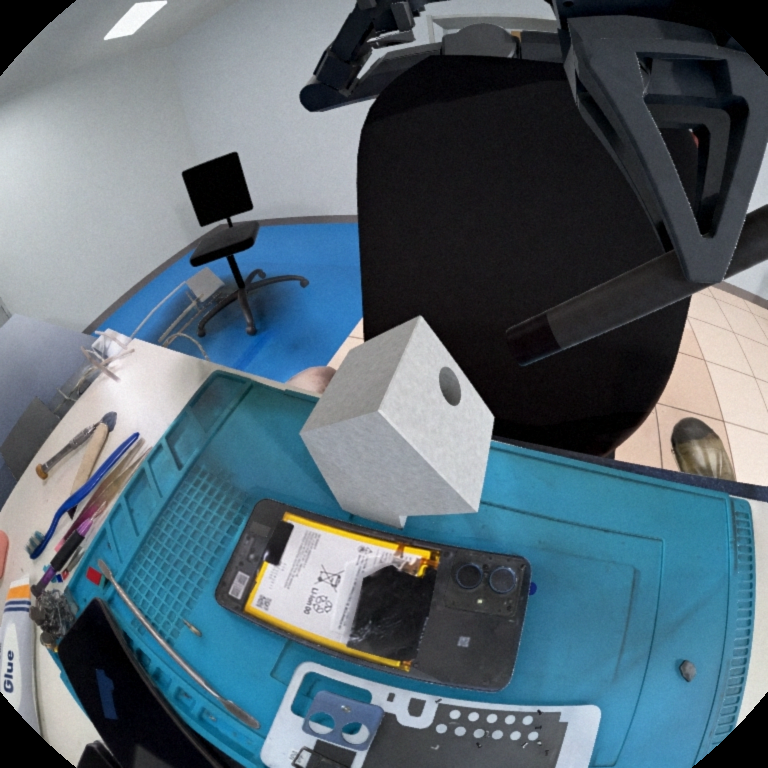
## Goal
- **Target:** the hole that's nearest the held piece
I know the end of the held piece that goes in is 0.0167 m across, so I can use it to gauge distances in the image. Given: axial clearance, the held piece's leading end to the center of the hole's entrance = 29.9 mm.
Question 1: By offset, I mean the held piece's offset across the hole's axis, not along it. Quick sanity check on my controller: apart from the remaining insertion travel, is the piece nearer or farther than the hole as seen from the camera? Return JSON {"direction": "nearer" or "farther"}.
{"direction": "farther"}
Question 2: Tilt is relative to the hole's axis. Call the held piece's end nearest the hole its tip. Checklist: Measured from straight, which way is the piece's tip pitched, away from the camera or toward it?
The tip is pitched 2.0° away from the camera.
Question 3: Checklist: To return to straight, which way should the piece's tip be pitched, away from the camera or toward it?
The tip should be pitched 2.0° toward the camera.
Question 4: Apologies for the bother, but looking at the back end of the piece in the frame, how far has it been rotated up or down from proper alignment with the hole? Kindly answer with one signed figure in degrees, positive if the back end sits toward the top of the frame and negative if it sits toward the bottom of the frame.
+4.2°
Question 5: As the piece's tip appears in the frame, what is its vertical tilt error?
Tip tilted down
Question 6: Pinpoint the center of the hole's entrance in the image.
(450, 386)
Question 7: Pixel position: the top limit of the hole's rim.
(444, 366)
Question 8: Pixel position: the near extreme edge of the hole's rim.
(440, 389)
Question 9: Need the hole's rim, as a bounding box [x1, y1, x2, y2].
[438, 366, 461, 406]
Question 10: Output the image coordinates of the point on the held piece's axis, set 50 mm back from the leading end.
(625, 298)
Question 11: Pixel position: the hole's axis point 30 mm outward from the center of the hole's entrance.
(514, 366)
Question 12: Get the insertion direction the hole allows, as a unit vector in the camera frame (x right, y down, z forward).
[-0.73, 0.26, 0.63]
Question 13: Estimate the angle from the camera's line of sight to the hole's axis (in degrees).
61.2°
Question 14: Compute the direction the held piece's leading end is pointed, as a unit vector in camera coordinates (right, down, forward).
[-0.68, 0.32, 0.66]
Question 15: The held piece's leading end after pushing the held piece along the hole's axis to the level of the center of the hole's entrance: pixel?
(454, 368)
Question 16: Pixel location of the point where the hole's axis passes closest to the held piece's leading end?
(513, 366)
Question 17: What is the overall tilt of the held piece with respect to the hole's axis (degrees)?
4.6°
